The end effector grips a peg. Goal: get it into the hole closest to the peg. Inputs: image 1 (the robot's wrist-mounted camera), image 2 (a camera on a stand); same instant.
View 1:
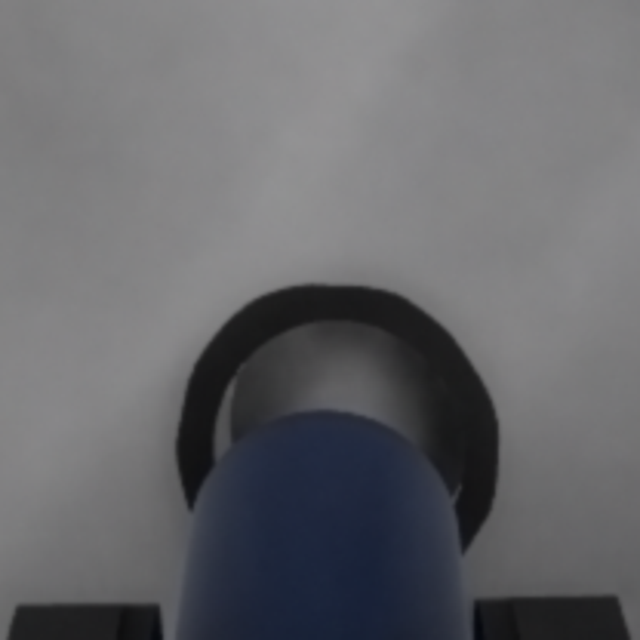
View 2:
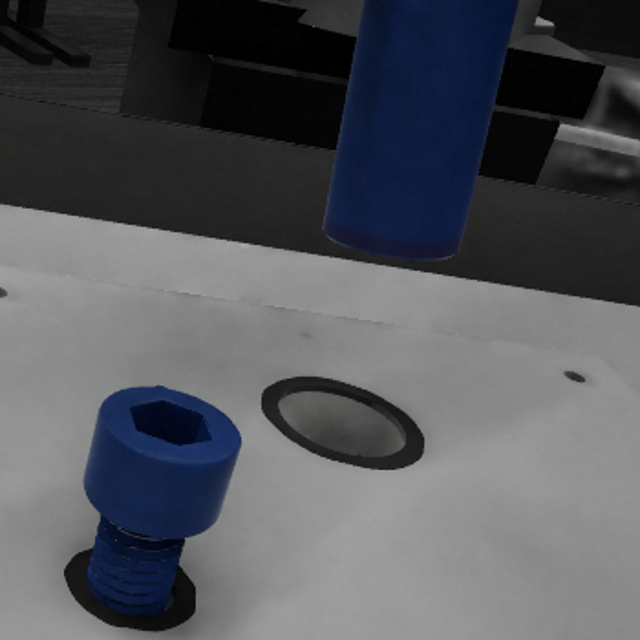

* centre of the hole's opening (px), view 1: [338, 449]
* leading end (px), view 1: [323, 542]
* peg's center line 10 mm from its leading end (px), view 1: [322, 605]
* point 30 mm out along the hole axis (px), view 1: [281, 563]
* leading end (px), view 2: [389, 241]
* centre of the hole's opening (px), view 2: [341, 419]
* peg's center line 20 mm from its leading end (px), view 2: [426, 66]
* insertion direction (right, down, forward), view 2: [-0.20, 0.83, 0.52]
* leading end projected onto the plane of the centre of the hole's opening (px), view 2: [328, 416]
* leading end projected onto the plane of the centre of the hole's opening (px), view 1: [366, 451]

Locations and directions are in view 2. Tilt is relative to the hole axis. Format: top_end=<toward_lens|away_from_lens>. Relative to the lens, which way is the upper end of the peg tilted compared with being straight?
top_end=away_from_lens

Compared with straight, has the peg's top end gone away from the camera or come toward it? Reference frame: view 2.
Away

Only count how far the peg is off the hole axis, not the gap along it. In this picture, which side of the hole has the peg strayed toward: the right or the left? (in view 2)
It has strayed toward the left.

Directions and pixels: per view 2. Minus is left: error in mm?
-1.8 mm

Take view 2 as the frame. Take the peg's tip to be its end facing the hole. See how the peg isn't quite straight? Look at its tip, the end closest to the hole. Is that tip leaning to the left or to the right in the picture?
Right

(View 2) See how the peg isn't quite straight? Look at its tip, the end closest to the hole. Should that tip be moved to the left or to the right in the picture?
Left
